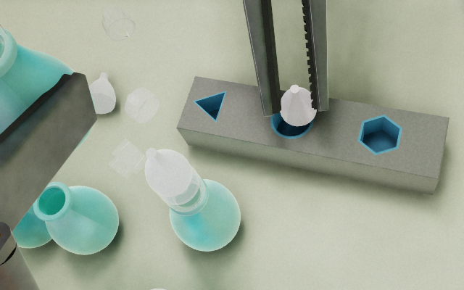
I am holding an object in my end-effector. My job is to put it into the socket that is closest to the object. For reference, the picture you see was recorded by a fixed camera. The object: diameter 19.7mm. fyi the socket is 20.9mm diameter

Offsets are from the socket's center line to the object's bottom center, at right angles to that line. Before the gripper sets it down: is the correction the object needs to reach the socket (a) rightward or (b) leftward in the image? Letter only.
b
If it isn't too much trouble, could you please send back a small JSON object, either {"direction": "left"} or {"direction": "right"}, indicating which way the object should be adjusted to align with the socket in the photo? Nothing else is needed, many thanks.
{"direction": "left"}
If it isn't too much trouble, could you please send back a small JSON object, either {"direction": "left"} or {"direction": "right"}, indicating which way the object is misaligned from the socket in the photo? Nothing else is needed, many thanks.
{"direction": "right"}
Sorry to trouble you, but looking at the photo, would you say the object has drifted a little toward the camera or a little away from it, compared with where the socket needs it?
away
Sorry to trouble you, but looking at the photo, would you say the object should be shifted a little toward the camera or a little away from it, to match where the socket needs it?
toward
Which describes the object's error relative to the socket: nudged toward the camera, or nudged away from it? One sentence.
It's nudged away from the camera.
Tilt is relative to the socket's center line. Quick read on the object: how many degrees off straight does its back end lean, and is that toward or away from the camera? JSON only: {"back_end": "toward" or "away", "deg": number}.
{"back_end": "toward", "deg": 4}
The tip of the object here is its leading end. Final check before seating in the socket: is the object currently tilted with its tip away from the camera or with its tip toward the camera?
It is tilted with its tip 4° away from the camera.
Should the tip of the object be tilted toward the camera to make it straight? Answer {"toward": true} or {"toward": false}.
{"toward": true}
